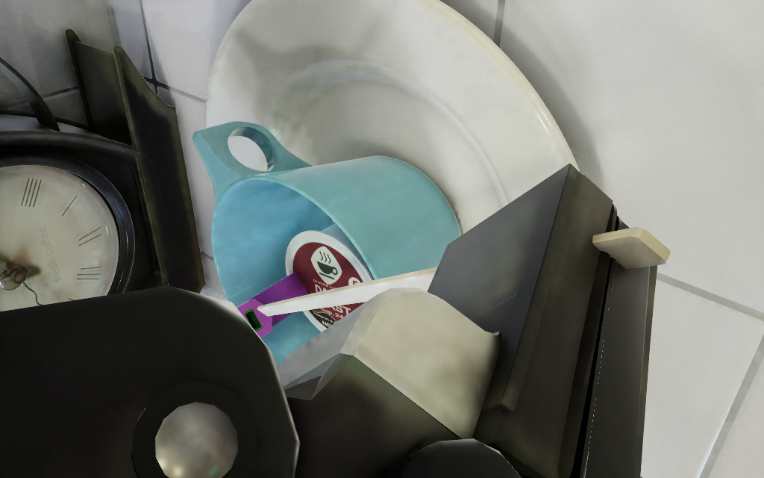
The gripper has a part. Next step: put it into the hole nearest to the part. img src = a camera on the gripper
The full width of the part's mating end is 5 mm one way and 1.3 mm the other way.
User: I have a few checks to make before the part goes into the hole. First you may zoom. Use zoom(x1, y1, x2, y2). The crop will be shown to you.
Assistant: zoom(210, 280, 310, 380)
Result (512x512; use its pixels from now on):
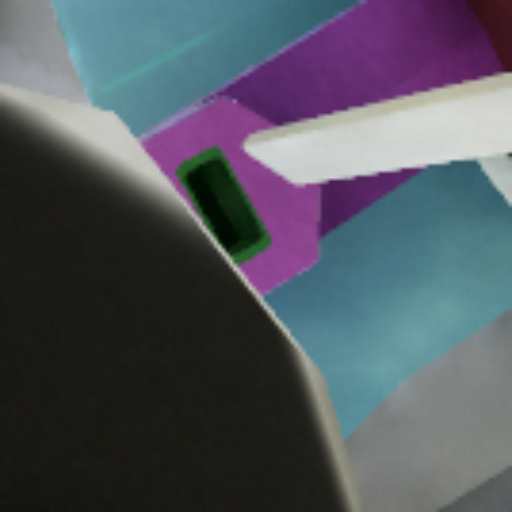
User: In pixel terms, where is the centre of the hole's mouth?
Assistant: (224, 206)
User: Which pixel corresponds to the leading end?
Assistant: (274, 159)
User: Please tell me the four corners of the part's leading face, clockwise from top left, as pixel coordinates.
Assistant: (249, 132), (309, 171), (299, 187), (239, 147)
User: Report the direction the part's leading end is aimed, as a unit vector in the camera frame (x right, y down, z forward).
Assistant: [-0.38, 0.14, 0.92]
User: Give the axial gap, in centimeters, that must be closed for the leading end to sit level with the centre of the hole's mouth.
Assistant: Can't tell exactly from nearly end-on: about 0.00 to 1.70 cm. A side view would settle it.
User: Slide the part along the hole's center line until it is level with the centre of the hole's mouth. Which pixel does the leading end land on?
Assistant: (268, 161)
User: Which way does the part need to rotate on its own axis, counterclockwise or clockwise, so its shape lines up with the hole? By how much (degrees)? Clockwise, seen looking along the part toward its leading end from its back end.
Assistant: clockwise, 27 degrees
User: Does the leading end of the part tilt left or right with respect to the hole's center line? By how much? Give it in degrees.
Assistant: left, 2 degrees
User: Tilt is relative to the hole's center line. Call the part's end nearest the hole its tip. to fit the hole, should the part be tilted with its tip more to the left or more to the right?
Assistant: right
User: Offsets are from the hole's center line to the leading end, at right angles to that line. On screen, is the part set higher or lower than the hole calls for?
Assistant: higher
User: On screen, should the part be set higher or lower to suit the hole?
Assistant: lower
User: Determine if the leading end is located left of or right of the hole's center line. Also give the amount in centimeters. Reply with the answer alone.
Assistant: right, 0.29 cm
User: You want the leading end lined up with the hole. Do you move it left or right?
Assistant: left
